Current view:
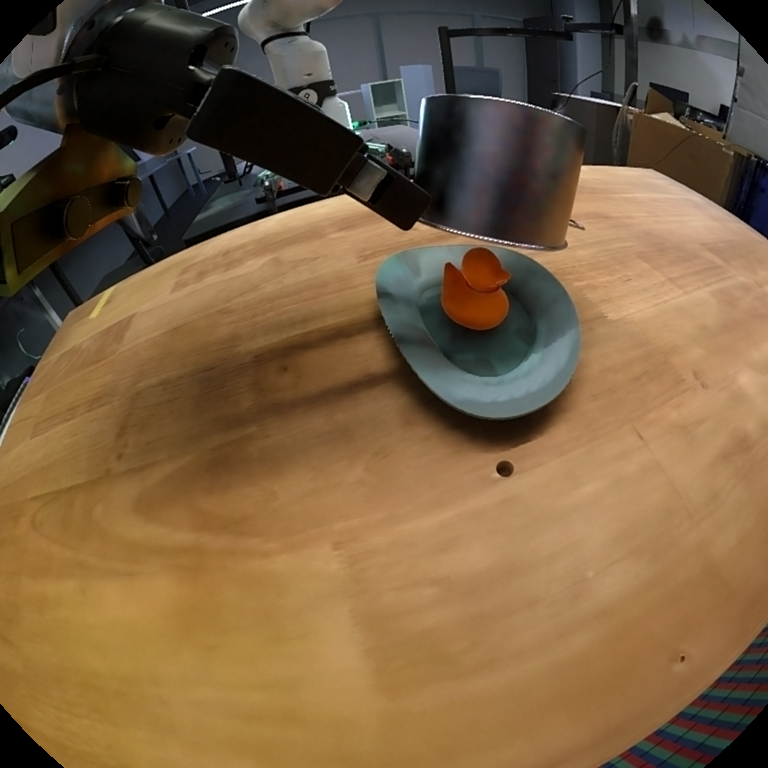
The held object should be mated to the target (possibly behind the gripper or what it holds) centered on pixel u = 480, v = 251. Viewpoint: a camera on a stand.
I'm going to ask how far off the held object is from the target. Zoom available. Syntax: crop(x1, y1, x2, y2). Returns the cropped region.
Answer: crop(340, 70, 600, 330)
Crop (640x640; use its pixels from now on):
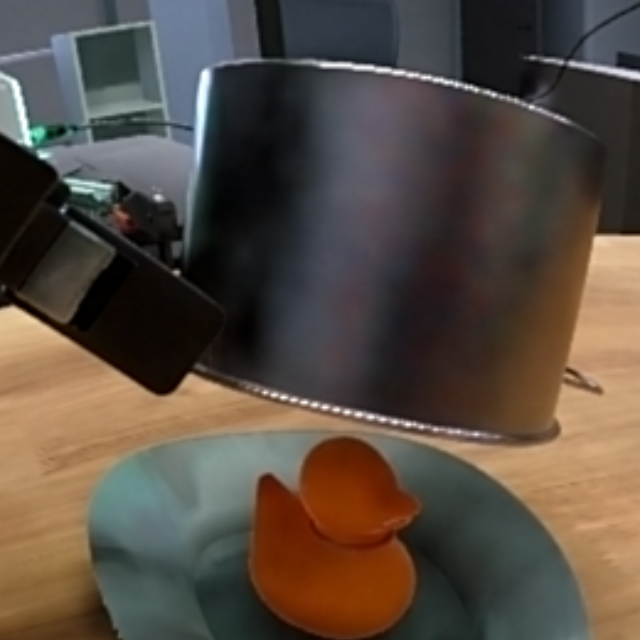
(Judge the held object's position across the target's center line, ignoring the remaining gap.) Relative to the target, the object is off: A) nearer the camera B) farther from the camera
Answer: B
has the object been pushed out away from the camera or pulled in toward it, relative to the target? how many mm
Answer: pushed out away from the camera, 11.0 mm
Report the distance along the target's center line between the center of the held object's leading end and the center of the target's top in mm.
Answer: 13.2 mm
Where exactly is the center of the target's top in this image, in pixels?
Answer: x=345, y=445
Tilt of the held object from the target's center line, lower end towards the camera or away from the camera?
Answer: towards
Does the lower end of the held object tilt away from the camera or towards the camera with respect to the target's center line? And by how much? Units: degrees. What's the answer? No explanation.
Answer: towards, 12 degrees
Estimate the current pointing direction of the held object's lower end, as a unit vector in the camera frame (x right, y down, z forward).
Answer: [-0.06, 0.76, 0.64]
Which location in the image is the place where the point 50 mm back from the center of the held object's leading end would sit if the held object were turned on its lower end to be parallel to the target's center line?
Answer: x=360, y=174
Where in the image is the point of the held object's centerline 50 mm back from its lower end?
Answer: x=395, y=175
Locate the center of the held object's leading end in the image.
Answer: x=362, y=377
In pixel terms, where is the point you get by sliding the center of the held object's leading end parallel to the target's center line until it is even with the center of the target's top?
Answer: x=362, y=425
